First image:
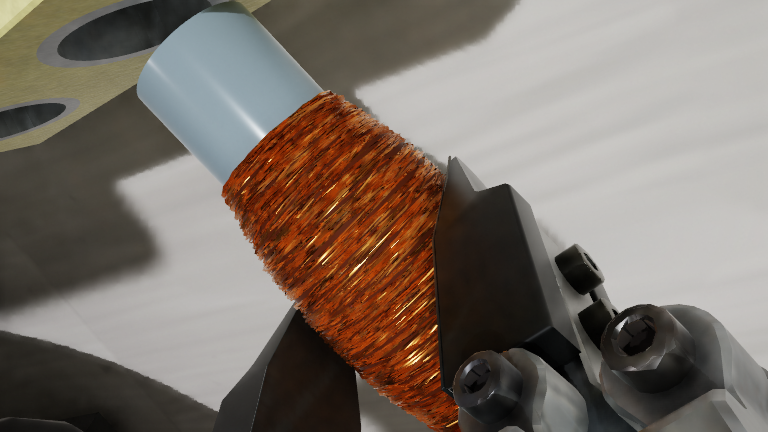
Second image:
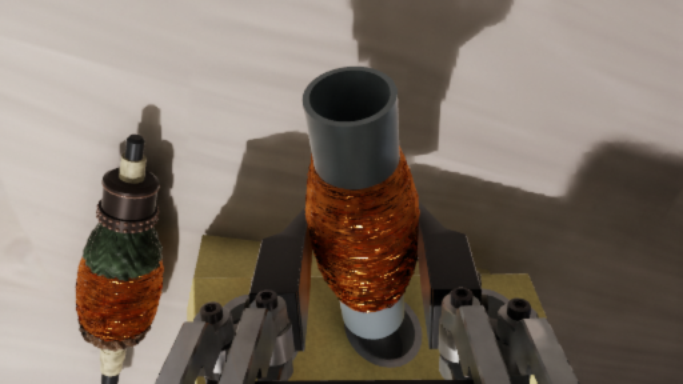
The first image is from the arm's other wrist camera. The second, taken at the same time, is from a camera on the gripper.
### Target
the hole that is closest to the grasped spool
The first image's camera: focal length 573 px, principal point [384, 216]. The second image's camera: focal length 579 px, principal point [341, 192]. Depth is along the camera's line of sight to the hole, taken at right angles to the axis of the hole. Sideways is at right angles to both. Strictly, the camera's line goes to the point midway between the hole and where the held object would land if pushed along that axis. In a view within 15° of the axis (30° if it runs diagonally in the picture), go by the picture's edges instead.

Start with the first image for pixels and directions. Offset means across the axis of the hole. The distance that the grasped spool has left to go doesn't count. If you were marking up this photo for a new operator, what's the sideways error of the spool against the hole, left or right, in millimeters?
Right, 7 mm
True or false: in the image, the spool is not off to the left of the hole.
True
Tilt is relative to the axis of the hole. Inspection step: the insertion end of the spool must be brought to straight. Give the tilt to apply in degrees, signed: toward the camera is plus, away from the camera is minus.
11°
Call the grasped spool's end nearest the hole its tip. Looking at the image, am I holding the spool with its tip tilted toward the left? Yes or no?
Yes
